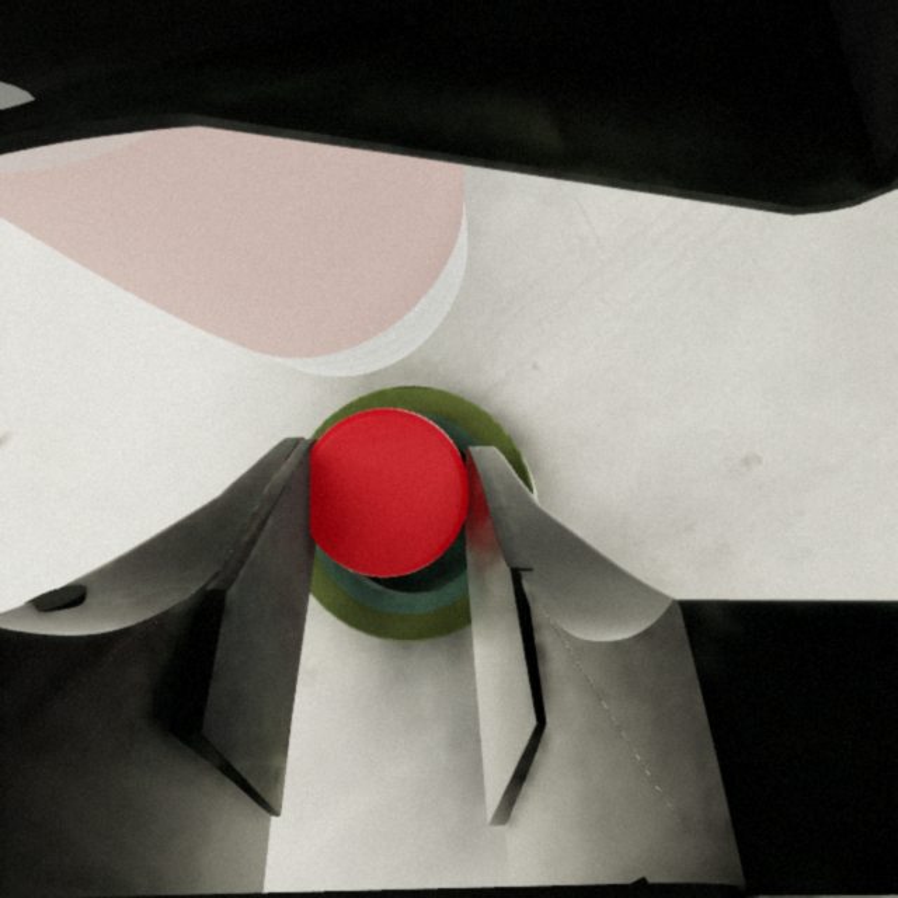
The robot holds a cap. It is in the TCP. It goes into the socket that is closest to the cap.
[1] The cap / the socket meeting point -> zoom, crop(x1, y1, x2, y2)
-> crop(310, 340, 640, 670)
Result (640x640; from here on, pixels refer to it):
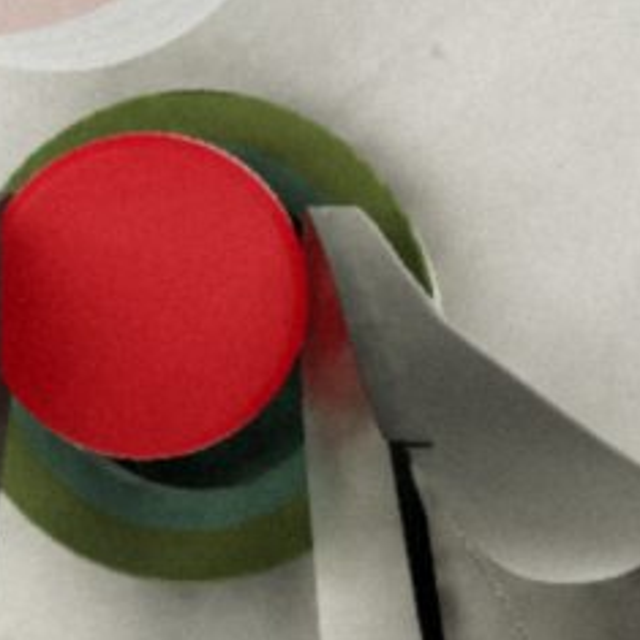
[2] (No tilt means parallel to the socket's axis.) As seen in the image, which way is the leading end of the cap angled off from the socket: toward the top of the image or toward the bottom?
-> top
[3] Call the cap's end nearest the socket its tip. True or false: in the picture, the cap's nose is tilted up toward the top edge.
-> True
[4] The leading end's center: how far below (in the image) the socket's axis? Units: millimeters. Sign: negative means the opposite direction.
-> -4
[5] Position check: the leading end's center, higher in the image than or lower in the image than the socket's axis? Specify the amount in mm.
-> 4 mm higher
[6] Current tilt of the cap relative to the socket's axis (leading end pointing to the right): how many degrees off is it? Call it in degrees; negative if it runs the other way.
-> -10
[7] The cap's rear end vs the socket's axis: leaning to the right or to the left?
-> Right
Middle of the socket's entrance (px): [186, 333]
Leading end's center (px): [149, 287]
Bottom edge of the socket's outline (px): [185, 494]
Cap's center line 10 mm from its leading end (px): [144, 296]
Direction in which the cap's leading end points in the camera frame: [-0.03, -0.04, 1.00]
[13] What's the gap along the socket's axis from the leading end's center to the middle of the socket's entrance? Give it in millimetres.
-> Can't tell exactly from nearly end-on: about 4 to 22 mm. A side view would settle it.
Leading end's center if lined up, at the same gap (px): [161, 329]
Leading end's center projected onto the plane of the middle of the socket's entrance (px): [175, 294]
